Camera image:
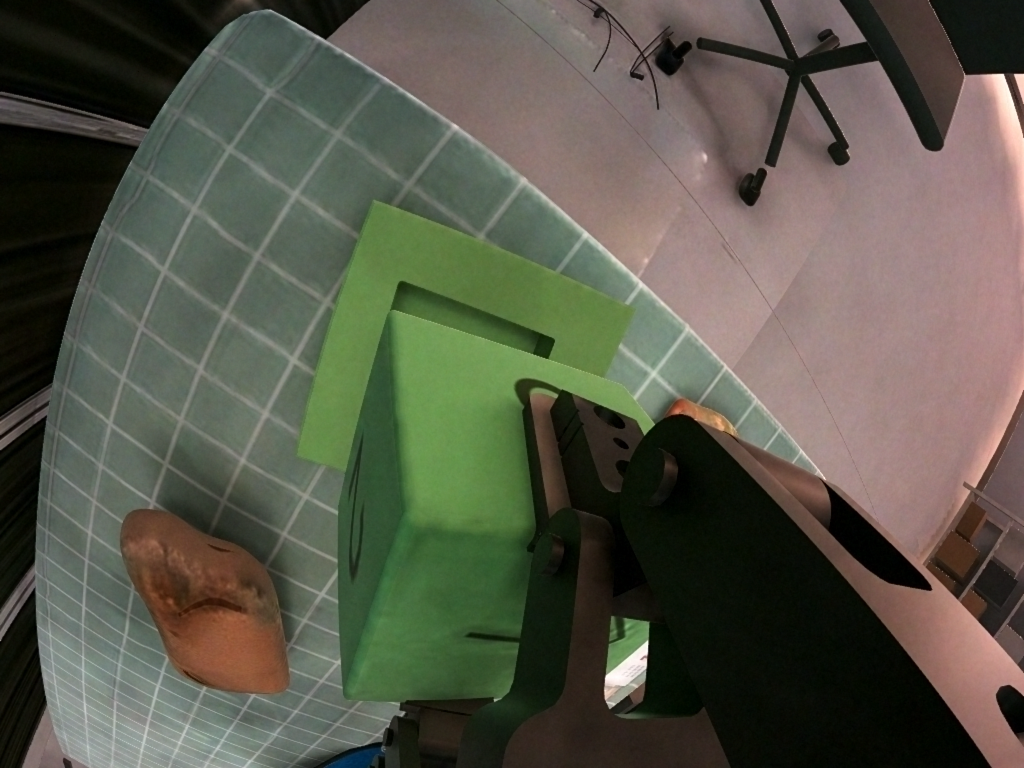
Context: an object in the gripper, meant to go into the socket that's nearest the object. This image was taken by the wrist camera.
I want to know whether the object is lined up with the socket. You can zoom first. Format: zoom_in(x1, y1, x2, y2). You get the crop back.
zoom_in(250, 208, 810, 768)
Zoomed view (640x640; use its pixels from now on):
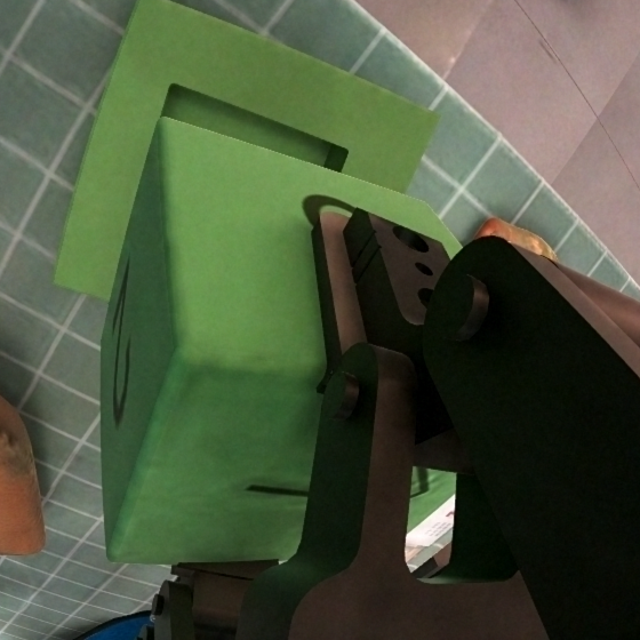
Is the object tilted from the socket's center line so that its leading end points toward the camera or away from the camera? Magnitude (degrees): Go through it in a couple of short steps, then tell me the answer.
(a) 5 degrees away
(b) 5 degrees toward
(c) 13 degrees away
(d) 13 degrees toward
Leading end at (257, 273)
50 mm back along its center line: (310, 438)
If it were straight, that would be at (298, 404)
The difference has a component of 40.9 px away from the camera
At about 3.68 px/mm, that's 40.9 / 3.68 = 11.1 mm
Its rear end leans asin(11.1 / 50) = 13° that way, so its leading end points toward the camera
So: d
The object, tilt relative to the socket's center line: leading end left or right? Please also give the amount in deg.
0 degrees
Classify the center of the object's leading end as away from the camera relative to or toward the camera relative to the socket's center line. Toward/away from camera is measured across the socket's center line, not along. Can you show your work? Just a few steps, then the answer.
Leading end at (257, 273), socket at (234, 200)
Gap along the axis ≈ 80.6 mm
Pushed straight in, it lands at (230, 178)
Its miss has a component of 22.5 px toward the camera
Scale that way ≈ 2.34 px/mm
Offset = 22.5 / 2.34 = 9.6 mm
So: Toward
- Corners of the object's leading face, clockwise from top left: (159, 112), (435, 202), (321, 371), (86, 337)
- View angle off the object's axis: 42 degrees
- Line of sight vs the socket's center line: 21 degrees
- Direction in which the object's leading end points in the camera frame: [-0.26, -0.53, 0.81]
